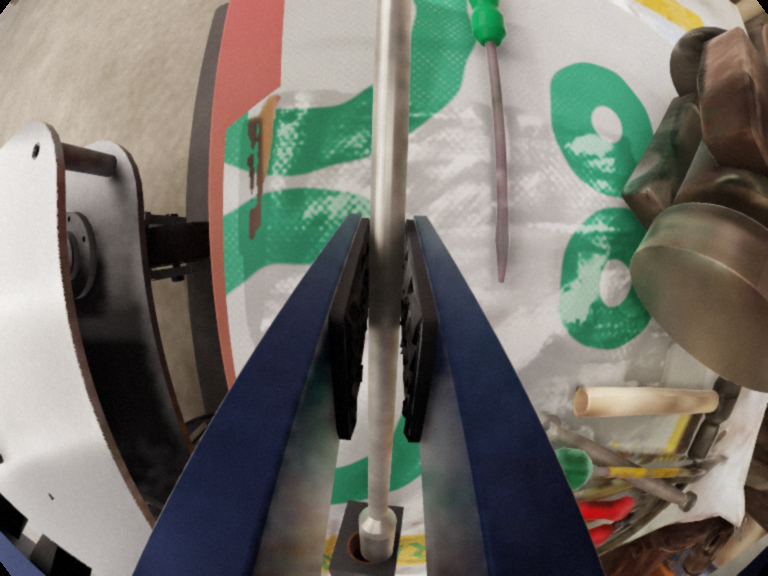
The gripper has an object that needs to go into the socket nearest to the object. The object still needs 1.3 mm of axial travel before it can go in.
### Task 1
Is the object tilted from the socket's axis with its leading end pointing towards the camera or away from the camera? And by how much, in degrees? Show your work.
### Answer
If it were straight, the object would be seen about 24° from end-on
It's seen about 23° from end-on
Its tail end leans 24 - 23 = 1° towards the camera, so its leading end points away from the camera
Answer: Away, 1°

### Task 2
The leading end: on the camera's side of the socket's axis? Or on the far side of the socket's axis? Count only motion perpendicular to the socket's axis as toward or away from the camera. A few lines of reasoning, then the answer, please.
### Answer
Leading end at [376, 549], socket at [368, 545]
Gap along the axis ≈ 1.3 mm
Pushed straight in, it lands at [376, 550]
Its miss has a component of 4.9 px towards the camera
Scale that way ≈ 1.57 px/mm
Offset = 4.9 / 1.57 = 3.1 mm
Answer: Camera's side

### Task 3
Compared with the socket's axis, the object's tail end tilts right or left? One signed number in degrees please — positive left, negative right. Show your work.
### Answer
Leading end at [376, 549]
50 mm back along its center line: [378, 505]
If it were straight, that would be at [375, 503]
The difference has a component of 2.4 px right
At about 2.44 px/mm, that's 2.4 / 2.44 = 1.0 mm
Its tail end leans asin(1.0 / 50) = 1° that way, so its leading end points left
Answer: -1

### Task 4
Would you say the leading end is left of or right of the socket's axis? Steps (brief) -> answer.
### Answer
Leading end at [376, 549], socket at [368, 545]
Gap along the axis ≈ 1.3 mm
Pushed straight in, it lands at [376, 550]
Its miss has a component of 7.9 px right
Scale that way ≈ 1.91 px/mm
Offset = 7.9 / 1.91 = 4.1 mm
Answer: Right

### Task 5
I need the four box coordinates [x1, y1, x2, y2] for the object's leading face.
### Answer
[360, 536, 392, 563]

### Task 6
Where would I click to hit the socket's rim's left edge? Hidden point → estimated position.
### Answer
[349, 546]

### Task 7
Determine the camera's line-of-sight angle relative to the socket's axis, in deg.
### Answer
25°

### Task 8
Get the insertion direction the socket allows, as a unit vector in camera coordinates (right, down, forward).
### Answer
[-0.01, 0.94, 0.34]

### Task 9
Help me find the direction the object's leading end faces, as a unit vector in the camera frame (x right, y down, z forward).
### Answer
[-0.03, 0.93, 0.36]

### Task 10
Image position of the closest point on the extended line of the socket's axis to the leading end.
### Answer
[368, 545]
